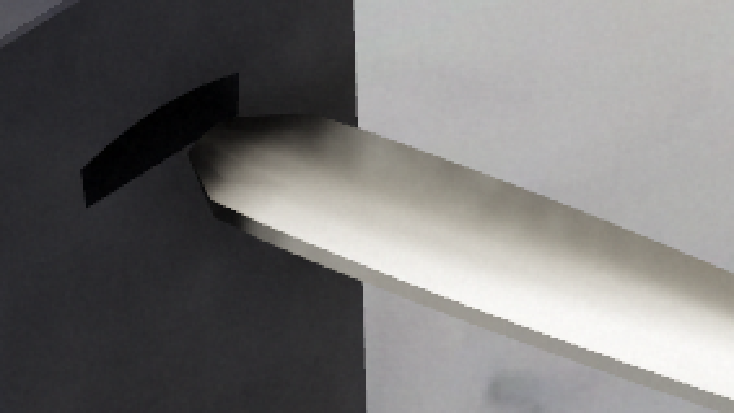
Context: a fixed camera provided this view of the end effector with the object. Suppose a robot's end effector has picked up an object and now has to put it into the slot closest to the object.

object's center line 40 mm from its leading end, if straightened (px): (535,315)

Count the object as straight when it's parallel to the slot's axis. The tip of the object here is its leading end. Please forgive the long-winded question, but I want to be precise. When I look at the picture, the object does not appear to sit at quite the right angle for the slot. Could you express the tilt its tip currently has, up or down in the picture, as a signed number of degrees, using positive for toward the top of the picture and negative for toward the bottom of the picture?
-6°

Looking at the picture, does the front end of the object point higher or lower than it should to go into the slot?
lower
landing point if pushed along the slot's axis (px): (179,125)
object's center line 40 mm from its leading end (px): (580,284)
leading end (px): (207,140)
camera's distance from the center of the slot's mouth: 61.0 cm

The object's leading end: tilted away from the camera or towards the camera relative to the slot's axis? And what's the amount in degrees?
towards, 7 degrees

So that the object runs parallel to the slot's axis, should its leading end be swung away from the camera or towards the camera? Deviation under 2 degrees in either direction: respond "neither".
away

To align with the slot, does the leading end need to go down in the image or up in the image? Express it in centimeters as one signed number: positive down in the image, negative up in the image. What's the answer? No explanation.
0.15
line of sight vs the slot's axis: 54 degrees
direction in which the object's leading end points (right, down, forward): [-0.83, -0.32, 0.45]

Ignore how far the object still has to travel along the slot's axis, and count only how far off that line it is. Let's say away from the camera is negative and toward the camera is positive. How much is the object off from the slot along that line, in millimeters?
-1.8 mm

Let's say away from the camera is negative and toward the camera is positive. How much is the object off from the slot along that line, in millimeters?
-1.8 mm
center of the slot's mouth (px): (161,134)
